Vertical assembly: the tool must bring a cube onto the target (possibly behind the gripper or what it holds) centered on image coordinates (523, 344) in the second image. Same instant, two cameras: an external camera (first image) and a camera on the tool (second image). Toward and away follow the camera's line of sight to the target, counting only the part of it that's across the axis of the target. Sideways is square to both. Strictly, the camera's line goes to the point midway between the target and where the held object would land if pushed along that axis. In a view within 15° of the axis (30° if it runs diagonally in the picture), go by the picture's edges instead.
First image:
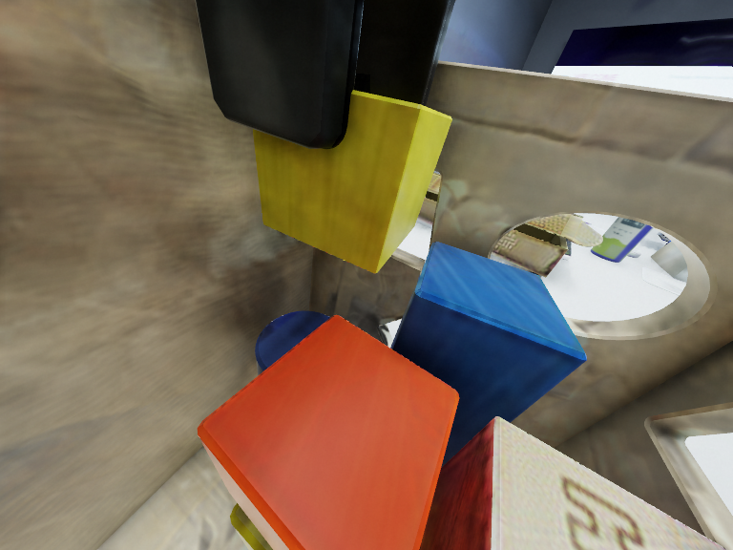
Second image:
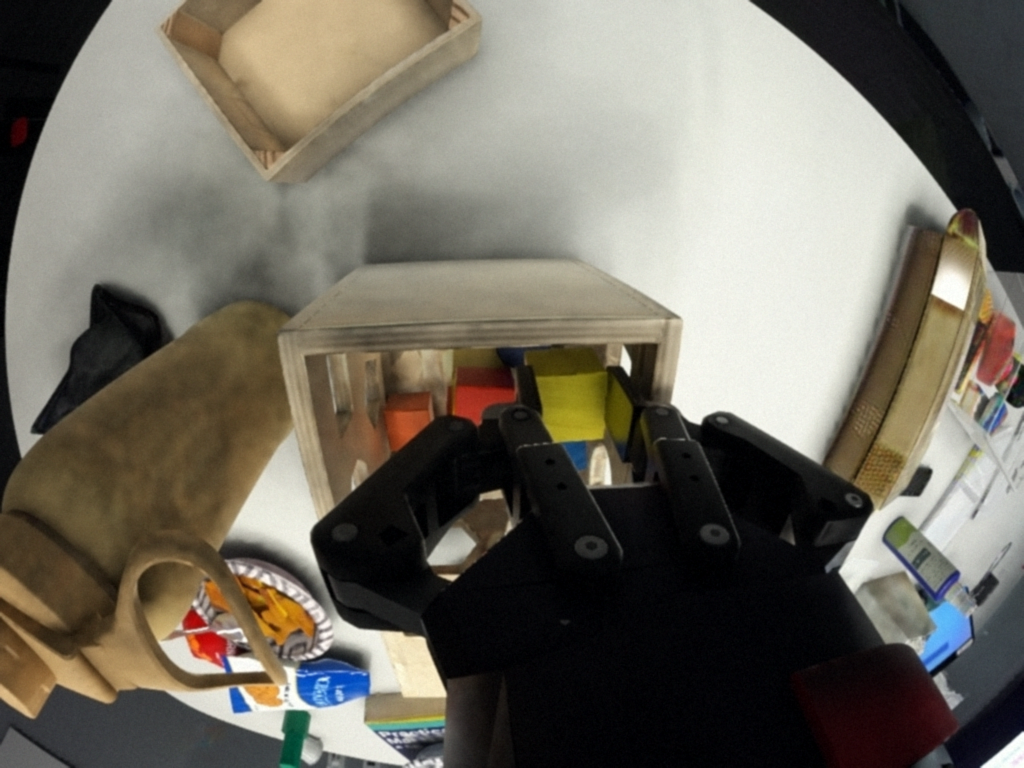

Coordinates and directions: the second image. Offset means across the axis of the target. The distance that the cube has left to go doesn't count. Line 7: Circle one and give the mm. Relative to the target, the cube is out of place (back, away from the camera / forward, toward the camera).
Back, away from the camera, 8 mm
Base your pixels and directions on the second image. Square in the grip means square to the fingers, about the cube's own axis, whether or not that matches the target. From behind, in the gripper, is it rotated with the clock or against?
against
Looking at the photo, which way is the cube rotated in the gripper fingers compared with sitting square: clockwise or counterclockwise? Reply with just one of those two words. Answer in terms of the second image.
counterclockwise
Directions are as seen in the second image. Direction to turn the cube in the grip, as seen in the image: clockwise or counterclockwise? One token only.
clockwise
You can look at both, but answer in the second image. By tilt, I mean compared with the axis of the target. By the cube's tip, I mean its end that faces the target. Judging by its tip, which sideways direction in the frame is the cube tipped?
Right
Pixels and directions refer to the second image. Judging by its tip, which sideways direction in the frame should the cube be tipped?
Left
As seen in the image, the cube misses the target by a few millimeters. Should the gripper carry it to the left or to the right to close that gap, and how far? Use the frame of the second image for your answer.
To the left, 8 mm
